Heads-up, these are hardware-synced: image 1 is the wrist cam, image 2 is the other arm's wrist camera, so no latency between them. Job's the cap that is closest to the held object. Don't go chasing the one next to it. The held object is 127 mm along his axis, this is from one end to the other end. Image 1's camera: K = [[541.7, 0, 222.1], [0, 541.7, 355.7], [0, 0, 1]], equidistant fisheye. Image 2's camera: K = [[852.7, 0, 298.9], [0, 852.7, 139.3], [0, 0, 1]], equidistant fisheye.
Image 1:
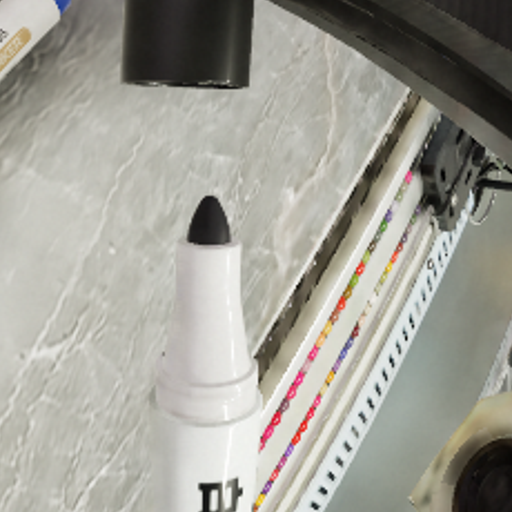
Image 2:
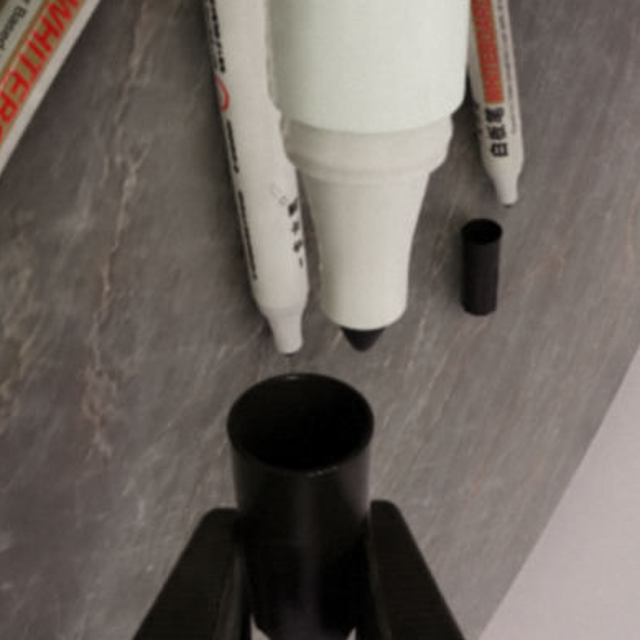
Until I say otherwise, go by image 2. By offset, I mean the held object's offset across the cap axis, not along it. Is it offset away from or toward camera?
Toward

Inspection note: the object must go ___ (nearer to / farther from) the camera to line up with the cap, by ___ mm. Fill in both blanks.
Farther from, 3.1 mm

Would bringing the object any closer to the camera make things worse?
Yes

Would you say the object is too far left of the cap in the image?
No

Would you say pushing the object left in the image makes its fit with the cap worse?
No

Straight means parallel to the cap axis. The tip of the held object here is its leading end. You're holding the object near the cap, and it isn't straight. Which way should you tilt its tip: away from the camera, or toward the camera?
toward

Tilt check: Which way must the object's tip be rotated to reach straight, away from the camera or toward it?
The tip must be rotated 2° toward the camera.
